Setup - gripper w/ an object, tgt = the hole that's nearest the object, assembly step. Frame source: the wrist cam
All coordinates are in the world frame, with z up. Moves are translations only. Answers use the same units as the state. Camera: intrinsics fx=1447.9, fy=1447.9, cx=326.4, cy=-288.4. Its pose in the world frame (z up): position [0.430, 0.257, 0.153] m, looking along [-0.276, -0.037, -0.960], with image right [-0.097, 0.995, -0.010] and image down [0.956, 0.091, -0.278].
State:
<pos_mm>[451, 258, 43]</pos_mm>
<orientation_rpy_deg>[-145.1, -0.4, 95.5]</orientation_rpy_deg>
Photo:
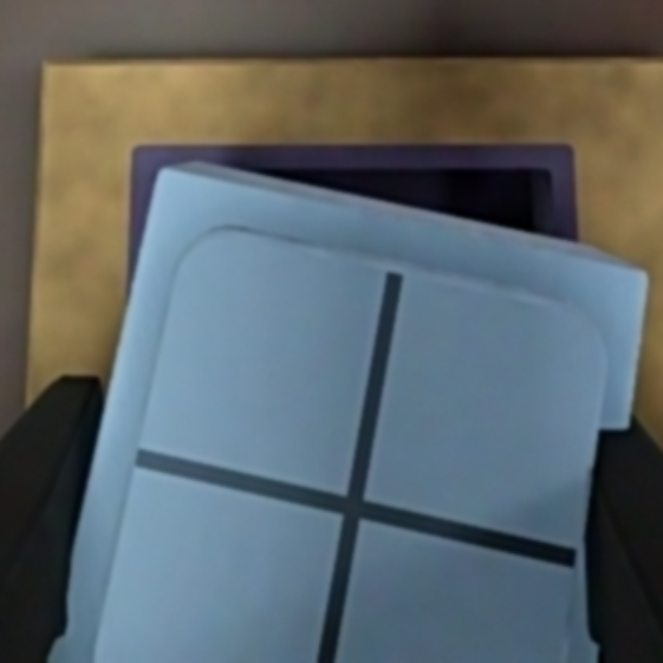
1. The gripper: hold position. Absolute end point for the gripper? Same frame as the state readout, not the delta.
[451, 258, 43]
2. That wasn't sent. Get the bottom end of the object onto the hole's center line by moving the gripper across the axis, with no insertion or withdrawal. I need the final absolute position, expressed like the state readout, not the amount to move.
[451, 258, 43]
